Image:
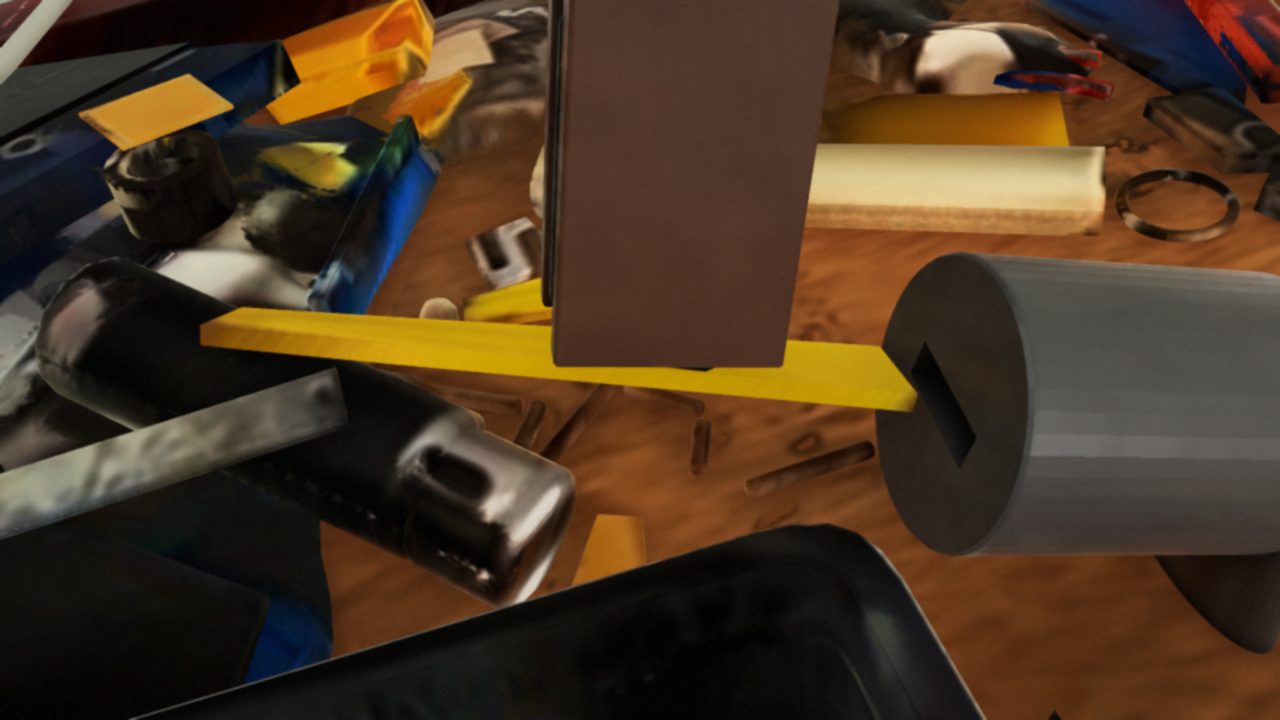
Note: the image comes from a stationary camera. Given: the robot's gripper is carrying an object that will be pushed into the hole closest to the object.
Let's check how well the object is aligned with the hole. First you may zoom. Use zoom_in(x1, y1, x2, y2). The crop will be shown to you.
zoom_in(760, 230, 1120, 590)
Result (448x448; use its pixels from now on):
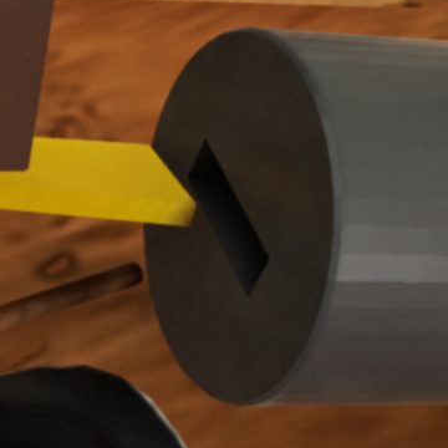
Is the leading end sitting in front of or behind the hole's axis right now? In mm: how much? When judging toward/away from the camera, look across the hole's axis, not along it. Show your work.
Leading end at (168, 183), hole at (225, 215)
Gap along the axis ≈ 7.3 mm
Pushed straight in, it lands at (232, 185)
Its miss has a component of 6.0 px toward the viewer
Scale that way ≈ 4.85 px/mm
Offset = 6.0 / 4.85 = 1.2 mm
=> In front, 1.2 mm
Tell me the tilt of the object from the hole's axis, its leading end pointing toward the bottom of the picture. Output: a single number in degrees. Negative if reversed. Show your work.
Leading end at (168, 183)
10 mm back along its center line: (76, 176)
If it were straight, that would be at (79, 180)
The difference has a component of 3.9 px toward the top of the picture
At about 9.8 px/mm, that's 3.9 / 9.8 = 0.4 mm
Its back end leans asin(0.4 / 10) = 2° that way, so its leading end points toward the bottom of the picture
=> 2
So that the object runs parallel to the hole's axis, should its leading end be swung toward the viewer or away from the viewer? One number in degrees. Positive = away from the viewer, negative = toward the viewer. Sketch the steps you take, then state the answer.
If it were straight, the object would be seen about 63° from end-on
It's seen about 68° from end-on
Its back end leans 68 - 63 = 5° away from the viewer, so its leading end points toward the viewer
=> 5
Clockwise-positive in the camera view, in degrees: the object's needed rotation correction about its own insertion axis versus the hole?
18°
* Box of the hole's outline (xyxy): [187, 138, 269, 298]
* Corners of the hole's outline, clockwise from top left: (205, 138), (269, 258), (248, 298), (187, 177)
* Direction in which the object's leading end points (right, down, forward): [0.98, 0.08, 0.16]
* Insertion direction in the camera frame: [0.97, 0.04, 0.24]
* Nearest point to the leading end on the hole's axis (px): (162, 213)
